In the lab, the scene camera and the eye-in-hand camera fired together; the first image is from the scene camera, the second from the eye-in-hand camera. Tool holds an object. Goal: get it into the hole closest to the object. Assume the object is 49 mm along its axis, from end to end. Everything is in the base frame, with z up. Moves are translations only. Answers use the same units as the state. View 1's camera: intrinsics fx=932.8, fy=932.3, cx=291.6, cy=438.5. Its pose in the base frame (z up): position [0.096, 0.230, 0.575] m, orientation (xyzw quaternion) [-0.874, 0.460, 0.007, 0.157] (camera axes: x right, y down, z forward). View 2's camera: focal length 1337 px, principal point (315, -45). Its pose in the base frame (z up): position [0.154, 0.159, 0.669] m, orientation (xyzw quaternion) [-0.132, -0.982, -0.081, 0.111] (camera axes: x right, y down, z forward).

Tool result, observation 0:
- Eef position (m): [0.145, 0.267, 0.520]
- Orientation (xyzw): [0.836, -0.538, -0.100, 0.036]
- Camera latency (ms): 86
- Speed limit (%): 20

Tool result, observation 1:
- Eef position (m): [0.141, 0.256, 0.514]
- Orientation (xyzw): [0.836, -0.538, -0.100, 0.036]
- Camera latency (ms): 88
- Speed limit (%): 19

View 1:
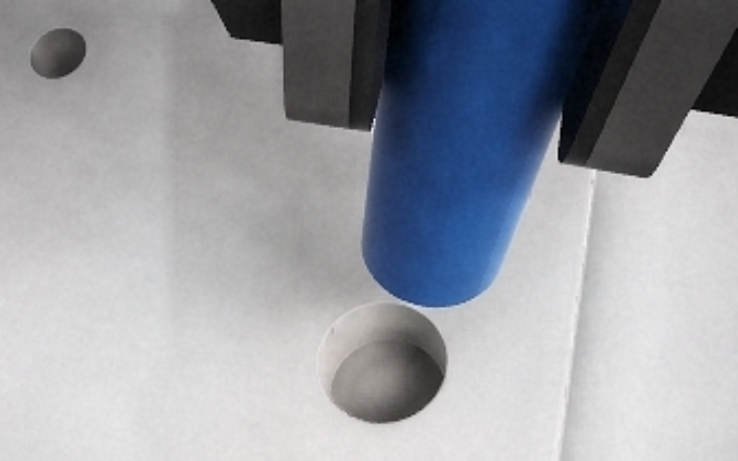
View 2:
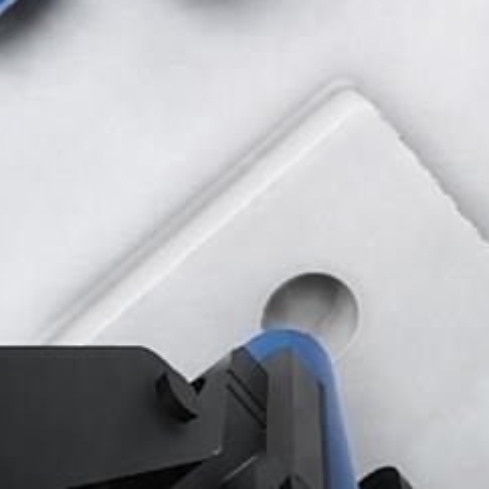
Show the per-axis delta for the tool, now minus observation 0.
[-0.004, -0.011, -0.006]
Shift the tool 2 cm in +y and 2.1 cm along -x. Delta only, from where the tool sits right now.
[-0.021, 0.020, 0.000]
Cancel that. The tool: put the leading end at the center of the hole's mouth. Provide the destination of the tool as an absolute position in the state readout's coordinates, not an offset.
[0.132, 0.258, 0.494]
